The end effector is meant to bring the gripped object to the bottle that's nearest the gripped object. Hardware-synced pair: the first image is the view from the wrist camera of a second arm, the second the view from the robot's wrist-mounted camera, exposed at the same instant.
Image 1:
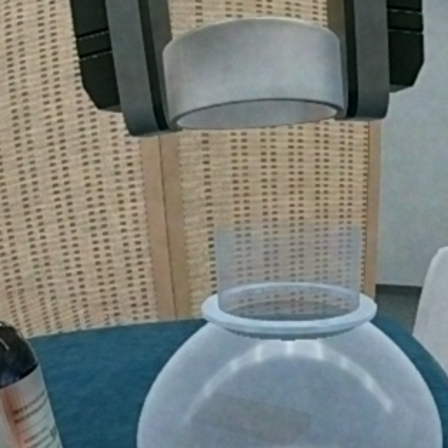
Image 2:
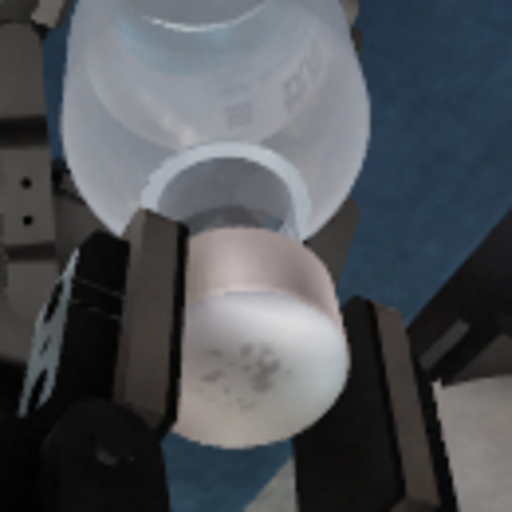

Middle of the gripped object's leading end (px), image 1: x=256, y=116
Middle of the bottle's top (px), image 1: x=288, y=300
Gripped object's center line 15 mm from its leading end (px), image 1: x=250, y=42
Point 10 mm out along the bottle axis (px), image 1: x=288, y=247
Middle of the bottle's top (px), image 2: x=224, y=214
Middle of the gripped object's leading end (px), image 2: x=235, y=309
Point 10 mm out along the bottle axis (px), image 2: x=228, y=250
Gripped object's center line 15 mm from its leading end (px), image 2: x=243, y=376
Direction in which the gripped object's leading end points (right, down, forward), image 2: [-0.07, -0.63, 0.78]
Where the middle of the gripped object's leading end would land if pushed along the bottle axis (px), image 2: x=222, y=174
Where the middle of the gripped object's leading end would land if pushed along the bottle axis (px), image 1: x=262, y=291
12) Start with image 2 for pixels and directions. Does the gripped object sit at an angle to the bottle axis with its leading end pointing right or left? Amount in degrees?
Left, 1 deg
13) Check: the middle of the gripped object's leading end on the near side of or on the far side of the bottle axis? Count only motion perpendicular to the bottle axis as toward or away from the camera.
Near side
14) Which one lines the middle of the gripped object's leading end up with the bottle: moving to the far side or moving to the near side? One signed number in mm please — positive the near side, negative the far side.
-8.9
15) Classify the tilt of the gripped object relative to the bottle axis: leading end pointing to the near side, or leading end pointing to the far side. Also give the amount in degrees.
Far side, 5 deg
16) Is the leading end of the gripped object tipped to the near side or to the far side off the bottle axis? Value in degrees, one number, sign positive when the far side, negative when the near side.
5
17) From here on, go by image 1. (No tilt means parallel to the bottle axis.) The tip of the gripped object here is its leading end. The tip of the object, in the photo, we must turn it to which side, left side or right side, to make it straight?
left
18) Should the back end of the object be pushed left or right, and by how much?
Right, 2°
